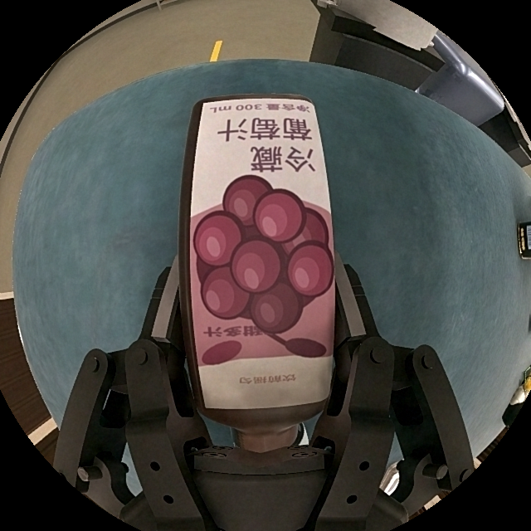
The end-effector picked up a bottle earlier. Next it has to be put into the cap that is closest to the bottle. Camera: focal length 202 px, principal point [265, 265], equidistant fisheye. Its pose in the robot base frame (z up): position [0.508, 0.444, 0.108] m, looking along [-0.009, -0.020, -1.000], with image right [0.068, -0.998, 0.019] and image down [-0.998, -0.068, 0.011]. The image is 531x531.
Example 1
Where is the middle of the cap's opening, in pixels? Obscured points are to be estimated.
[268, 434]

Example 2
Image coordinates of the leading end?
[264, 431]

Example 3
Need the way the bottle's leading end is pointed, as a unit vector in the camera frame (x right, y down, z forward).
[0.03, 1.00, -0.01]

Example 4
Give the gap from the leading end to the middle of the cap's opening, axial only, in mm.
6.6

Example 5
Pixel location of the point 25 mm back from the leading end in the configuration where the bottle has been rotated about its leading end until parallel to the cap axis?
[249, 398]

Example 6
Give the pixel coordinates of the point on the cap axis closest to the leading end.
[265, 427]

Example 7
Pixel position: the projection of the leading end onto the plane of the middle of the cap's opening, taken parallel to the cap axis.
[267, 438]

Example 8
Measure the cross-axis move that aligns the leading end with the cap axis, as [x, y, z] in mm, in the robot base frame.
[0.2, -0.5, -3.0]

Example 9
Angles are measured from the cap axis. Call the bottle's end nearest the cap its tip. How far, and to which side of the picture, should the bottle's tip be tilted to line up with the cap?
13.6° to the right

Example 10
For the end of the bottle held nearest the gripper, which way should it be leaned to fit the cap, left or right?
left

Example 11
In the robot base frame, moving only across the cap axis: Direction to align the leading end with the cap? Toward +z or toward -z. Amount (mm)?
3.0 mm -z

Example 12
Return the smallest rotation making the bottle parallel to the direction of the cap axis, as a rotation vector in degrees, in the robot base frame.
[0, -1, 14]
